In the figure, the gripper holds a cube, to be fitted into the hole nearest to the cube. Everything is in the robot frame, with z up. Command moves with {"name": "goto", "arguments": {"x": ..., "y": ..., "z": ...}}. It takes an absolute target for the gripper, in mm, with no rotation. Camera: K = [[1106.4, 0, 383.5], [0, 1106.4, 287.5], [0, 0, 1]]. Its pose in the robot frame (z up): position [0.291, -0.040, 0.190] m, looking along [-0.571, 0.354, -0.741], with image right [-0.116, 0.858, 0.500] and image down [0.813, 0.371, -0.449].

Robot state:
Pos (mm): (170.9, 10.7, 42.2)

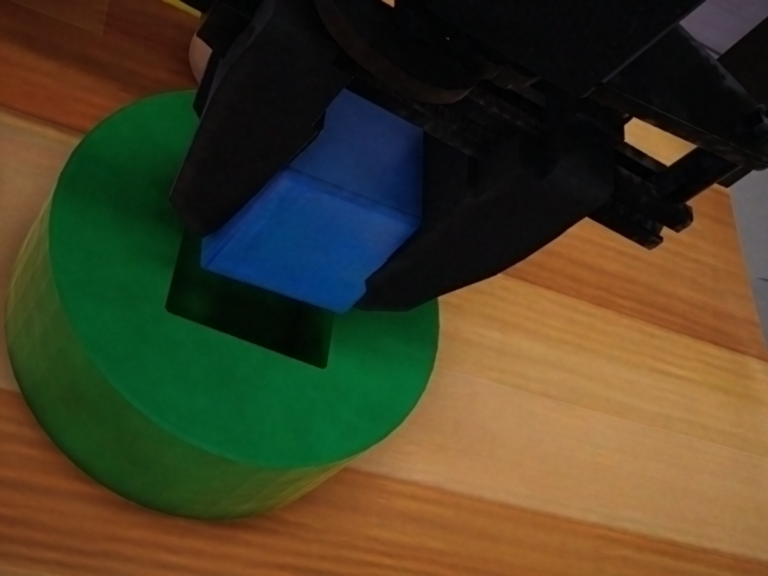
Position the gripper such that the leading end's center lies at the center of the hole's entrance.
{"name": "goto", "arguments": {"x": 175.5, "y": 12.2, "z": 36.2}}
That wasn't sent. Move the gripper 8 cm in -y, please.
{"name": "goto", "arguments": {"x": 170.9, "y": -69.3, "z": 42.2}}
